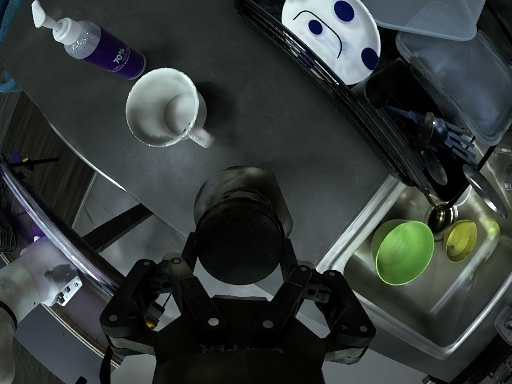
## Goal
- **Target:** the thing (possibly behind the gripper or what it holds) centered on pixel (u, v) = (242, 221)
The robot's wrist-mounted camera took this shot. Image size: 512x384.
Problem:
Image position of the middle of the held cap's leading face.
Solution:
[239, 239]
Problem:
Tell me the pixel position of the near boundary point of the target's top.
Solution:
[249, 189]
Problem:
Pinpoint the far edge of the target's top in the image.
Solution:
[235, 250]
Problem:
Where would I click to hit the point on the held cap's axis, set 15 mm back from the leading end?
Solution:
[239, 247]
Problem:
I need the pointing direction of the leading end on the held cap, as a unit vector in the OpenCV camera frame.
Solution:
[-0.06, -0.22, 0.97]
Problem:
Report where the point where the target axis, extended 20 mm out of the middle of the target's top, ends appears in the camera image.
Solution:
[240, 228]
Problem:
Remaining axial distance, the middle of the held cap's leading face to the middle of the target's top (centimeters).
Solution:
Unclear at this size: about 3.40 to 6.00 cm. A closer look would settle it.
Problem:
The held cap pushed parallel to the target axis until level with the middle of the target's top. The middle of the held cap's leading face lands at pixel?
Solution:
[242, 225]
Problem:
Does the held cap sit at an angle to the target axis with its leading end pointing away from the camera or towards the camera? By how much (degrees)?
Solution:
towards, 0.4 degrees
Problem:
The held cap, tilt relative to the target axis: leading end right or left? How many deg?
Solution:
left, 4.8 degrees
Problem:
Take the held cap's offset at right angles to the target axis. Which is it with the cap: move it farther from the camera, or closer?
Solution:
Move it closer to the camera, 3.6 mm.
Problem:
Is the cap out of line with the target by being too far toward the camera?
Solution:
No
